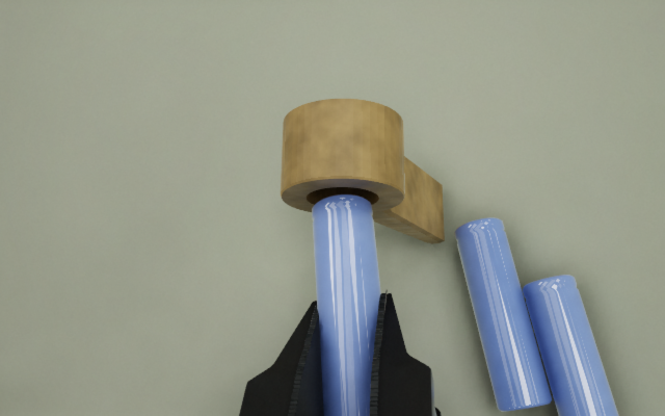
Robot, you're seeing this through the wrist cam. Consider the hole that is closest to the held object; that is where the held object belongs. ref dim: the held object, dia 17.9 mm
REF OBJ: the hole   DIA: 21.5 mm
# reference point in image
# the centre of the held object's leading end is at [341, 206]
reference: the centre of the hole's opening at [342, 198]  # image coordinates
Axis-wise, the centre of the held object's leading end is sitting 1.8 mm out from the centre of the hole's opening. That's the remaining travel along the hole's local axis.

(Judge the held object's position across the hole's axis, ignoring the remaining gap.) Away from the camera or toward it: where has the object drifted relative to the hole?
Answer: Away from it
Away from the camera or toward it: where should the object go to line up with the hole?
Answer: Toward it
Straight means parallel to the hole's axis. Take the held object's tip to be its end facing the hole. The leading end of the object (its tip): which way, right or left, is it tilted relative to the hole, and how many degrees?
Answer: Left, 5°
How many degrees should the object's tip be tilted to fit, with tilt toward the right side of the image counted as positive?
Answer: 5°
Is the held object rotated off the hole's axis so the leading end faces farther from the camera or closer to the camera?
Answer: farther
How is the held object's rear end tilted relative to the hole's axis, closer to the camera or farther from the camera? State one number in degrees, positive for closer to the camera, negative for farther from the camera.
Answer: +9
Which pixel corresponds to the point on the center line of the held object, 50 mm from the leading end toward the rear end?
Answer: [355, 378]
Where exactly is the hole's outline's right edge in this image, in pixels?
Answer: [379, 198]
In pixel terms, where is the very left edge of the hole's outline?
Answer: [306, 198]
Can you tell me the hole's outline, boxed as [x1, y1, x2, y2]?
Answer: [306, 187, 378, 208]
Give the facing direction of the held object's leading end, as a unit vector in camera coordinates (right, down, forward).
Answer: [-0.07, -0.90, 0.42]
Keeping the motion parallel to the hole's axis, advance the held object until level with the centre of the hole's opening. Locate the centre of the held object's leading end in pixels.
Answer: [341, 200]
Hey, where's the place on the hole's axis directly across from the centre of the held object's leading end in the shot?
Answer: [342, 204]
